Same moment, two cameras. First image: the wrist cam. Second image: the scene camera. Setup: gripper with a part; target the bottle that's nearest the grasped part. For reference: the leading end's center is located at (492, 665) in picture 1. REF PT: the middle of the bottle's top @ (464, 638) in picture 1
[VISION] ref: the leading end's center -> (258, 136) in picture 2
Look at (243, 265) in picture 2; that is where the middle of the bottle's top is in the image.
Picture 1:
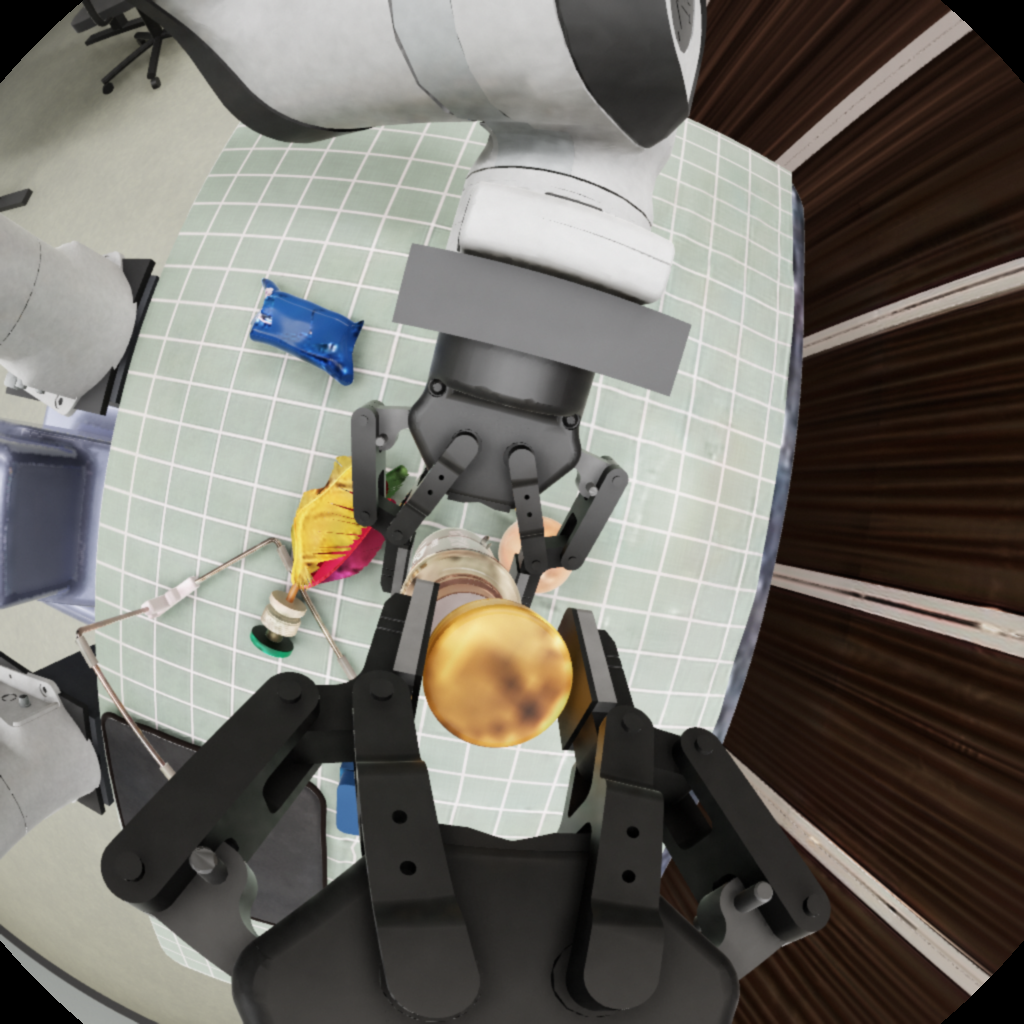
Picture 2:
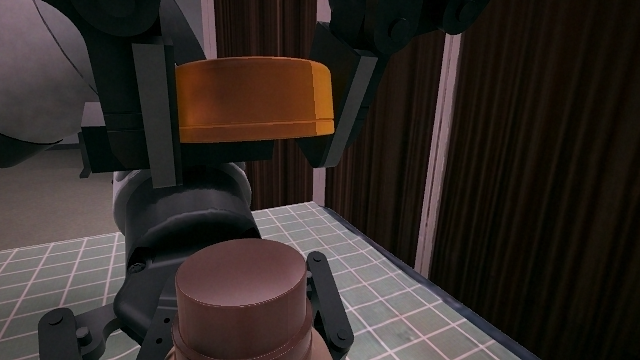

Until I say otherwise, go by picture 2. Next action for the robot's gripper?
Swing the part's back end 3 degrees right and 7 degrees toward the camera, pivoting on its leading end. Move the part 5.0 mm left and 5.3 mm toward the camera. Then guide it straight on.
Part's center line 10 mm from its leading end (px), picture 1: (496, 674)
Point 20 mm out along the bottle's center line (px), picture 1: (466, 657)
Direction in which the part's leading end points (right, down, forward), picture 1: [-0.15, 0.10, 0.98]
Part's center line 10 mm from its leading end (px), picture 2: (255, 97)
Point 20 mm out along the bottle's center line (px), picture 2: (240, 196)
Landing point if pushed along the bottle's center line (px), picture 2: (261, 254)
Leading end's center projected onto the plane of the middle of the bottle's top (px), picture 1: (483, 631)
